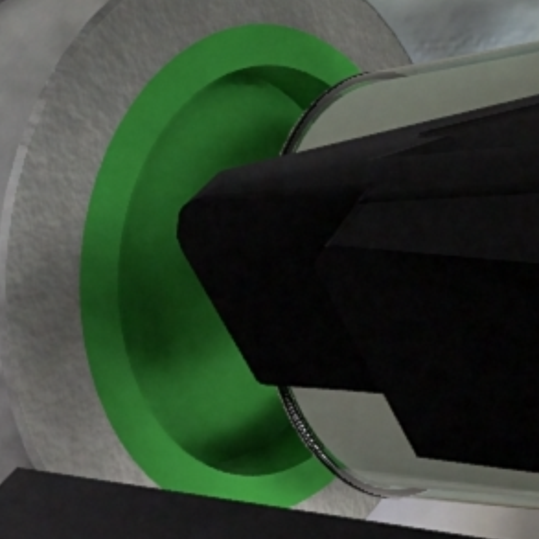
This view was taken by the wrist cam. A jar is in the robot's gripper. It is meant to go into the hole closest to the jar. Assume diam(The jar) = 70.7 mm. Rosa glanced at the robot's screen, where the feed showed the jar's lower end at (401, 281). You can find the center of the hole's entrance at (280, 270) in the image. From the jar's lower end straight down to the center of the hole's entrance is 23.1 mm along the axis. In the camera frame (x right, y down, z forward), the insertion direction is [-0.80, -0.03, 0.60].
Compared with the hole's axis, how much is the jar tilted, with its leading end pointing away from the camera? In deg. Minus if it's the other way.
0

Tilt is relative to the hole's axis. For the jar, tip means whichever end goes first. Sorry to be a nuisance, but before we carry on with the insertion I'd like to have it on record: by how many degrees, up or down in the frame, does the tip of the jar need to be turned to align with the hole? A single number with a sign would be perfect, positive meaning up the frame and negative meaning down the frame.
+6°

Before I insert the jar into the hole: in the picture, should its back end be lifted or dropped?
Dropped

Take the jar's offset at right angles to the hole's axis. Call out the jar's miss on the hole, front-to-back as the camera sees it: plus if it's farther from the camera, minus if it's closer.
+5 mm

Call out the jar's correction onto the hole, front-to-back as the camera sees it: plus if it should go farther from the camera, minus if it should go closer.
-5 mm
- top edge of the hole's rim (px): (296, 68)
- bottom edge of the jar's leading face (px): (403, 497)
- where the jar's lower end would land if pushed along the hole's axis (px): (298, 274)
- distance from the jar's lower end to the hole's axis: 0.005 m
